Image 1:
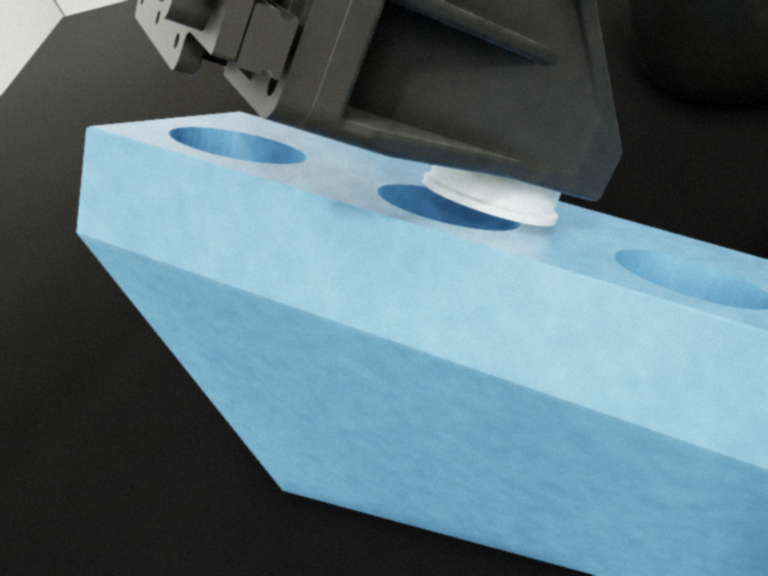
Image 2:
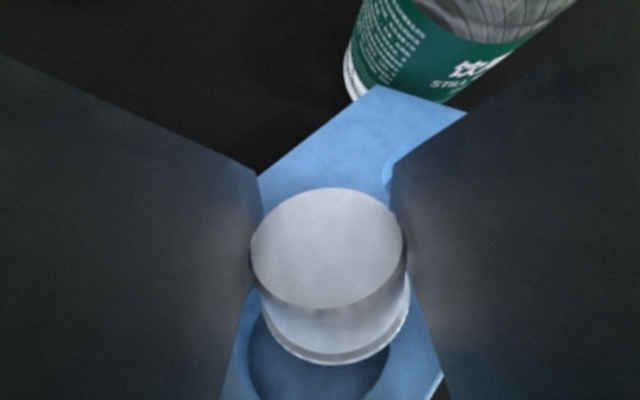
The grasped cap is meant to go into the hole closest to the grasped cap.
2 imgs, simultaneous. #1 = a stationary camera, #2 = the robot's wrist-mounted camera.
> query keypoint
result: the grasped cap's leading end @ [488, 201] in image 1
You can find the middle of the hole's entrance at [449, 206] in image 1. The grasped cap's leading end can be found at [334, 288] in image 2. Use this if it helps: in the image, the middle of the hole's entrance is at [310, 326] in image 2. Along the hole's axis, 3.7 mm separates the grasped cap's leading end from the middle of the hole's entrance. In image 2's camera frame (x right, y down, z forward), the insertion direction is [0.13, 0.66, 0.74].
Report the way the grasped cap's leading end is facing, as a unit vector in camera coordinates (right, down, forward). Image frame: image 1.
[-0.28, 0.91, 0.30]
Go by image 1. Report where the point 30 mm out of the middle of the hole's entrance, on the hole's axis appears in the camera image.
[481, 77]
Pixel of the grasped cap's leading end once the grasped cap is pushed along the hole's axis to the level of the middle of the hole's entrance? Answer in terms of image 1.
[484, 216]
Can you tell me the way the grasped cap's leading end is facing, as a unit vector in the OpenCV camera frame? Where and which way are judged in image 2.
[0.13, 0.71, 0.69]
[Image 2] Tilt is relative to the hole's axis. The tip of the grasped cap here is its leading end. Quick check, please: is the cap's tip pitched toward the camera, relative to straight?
Yes
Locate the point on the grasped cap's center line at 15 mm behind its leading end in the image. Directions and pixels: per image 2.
[326, 246]
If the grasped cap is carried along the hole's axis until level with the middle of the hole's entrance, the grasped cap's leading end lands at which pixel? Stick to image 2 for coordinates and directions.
[335, 295]
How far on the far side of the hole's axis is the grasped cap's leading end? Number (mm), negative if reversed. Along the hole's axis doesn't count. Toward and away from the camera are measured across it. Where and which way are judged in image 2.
4.8
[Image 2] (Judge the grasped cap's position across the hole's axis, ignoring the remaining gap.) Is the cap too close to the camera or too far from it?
Too far
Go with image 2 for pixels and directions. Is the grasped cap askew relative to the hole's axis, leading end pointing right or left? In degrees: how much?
Left, 1°
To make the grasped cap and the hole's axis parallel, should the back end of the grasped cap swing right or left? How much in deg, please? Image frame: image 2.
Left, 1°
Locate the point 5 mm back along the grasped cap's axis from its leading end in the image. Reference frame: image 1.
[495, 180]
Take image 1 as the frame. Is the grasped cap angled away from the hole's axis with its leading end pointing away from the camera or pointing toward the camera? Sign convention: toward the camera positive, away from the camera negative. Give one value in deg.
2
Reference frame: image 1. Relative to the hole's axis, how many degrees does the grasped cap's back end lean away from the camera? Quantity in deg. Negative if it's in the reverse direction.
2
